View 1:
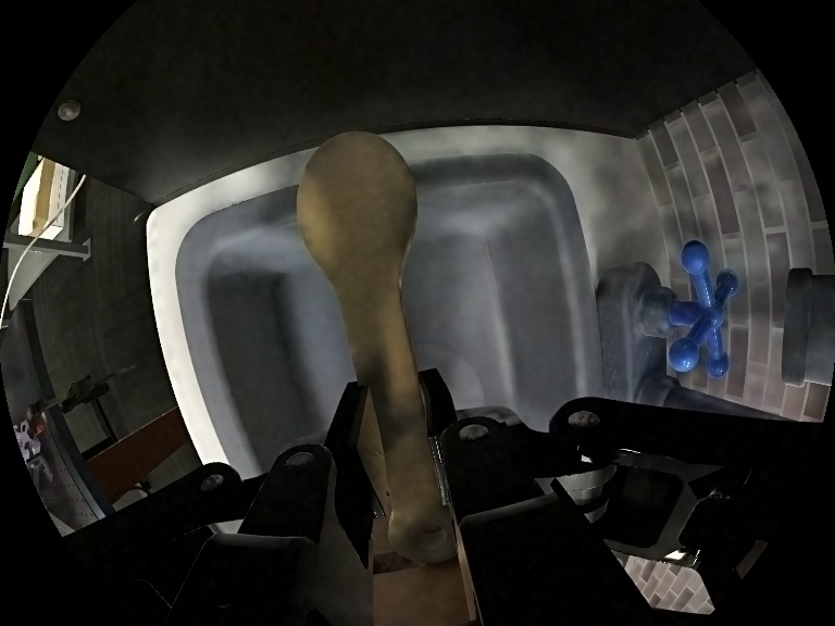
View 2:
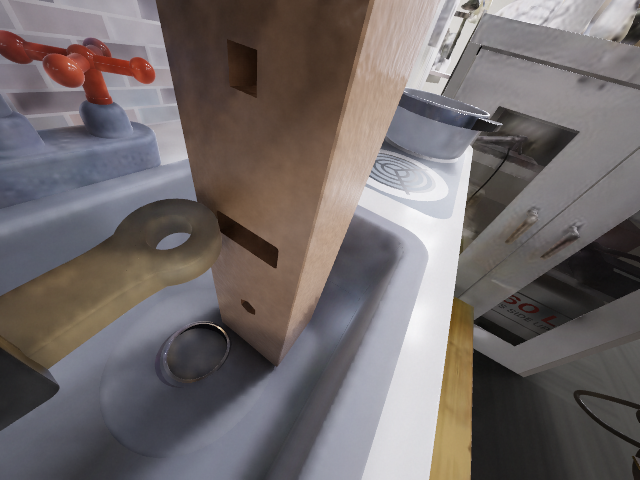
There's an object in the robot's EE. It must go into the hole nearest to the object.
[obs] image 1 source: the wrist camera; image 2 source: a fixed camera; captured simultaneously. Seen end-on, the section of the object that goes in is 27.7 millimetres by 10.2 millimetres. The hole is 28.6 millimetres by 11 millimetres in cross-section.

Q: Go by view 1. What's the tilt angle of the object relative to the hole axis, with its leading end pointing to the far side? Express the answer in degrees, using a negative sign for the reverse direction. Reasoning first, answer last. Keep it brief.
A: Leading end at (436, 555)
50 mm back along its center line: (406, 444)
If it were straight, that would be at (403, 455)
The difference has a component of 11.2 px to the far side
At about 1.65 px/mm, that's 11.2 / 1.65 = 6.8 mm
Its rear end leans asin(6.8 / 50) = 8° that way, so its leading end points to the near side
Final answer: -8
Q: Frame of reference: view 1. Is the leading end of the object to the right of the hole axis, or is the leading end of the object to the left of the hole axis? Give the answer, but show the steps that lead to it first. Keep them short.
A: Leading end at (436, 555), hole at (398, 560)
Gap along the axis ≈ 2.1 mm
Pushed straight in, it lands at (437, 558)
Its miss has a component of 36.9 px right
Scale that way ≈ 2.6 px/mm
Offset = 36.9 / 2.6 = 14.2 mm
Final answer: Right
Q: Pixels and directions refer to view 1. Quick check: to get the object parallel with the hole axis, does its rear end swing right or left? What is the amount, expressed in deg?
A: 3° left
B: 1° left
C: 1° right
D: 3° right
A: A
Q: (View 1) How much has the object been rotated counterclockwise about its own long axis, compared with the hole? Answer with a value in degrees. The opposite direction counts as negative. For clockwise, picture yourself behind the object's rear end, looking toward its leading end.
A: -6
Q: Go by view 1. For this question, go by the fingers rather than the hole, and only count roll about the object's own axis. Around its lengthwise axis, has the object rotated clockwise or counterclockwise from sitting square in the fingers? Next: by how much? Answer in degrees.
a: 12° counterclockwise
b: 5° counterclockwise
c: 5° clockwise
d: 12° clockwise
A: c
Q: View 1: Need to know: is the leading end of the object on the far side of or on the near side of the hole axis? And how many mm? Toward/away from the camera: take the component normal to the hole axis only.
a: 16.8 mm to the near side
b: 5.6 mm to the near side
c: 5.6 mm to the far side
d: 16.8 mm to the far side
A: b
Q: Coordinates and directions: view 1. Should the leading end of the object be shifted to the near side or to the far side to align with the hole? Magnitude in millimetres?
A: Far side, 5.6 mm
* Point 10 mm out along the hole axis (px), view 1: (391, 546)
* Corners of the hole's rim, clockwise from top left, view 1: (363, 555), (432, 543), (436, 563), (362, 575)
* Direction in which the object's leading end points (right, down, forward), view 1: [0.21, 0.98, -0.07]
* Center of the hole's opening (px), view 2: (246, 239)
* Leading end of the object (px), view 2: (210, 216)
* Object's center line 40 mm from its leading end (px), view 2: (76, 299)
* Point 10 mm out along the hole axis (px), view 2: (223, 255)
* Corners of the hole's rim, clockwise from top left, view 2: (216, 208), (279, 249), (276, 269), (219, 231)
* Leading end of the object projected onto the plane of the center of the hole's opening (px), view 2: (215, 213)
